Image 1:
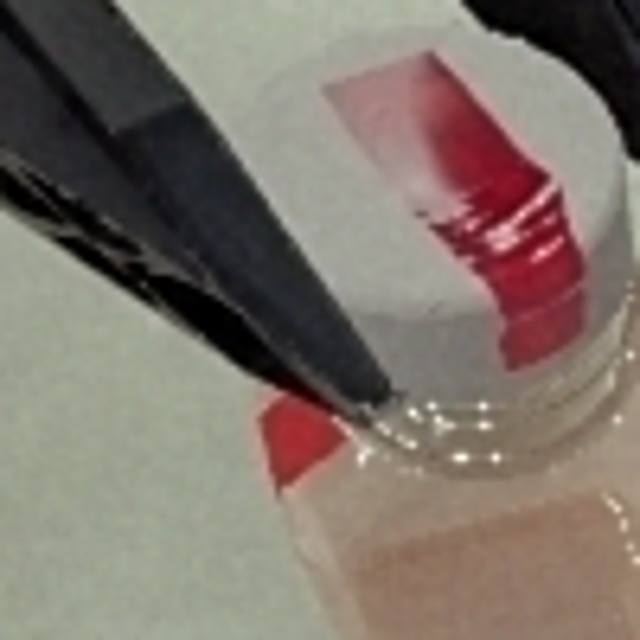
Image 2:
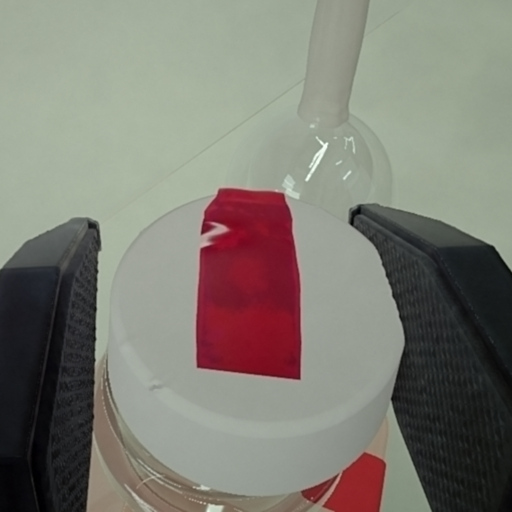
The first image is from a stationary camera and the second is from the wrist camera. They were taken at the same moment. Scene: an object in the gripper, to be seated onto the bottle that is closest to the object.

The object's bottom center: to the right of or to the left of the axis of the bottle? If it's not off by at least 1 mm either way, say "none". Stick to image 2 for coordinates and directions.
Right

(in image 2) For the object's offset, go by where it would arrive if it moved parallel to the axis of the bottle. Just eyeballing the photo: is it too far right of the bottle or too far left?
It's too far right.

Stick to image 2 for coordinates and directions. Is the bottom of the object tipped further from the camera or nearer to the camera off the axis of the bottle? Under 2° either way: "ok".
ok

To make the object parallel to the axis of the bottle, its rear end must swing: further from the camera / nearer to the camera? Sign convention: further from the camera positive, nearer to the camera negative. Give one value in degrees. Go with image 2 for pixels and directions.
0.9
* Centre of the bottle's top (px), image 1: (475, 249)
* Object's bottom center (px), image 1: (445, 248)
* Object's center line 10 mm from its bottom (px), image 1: (435, 185)
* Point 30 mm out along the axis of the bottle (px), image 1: (451, 39)
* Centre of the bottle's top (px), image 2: (225, 355)
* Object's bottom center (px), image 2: (248, 352)
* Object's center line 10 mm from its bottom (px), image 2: (253, 311)
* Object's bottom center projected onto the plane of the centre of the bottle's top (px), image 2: (247, 359)
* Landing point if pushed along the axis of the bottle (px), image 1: (446, 259)
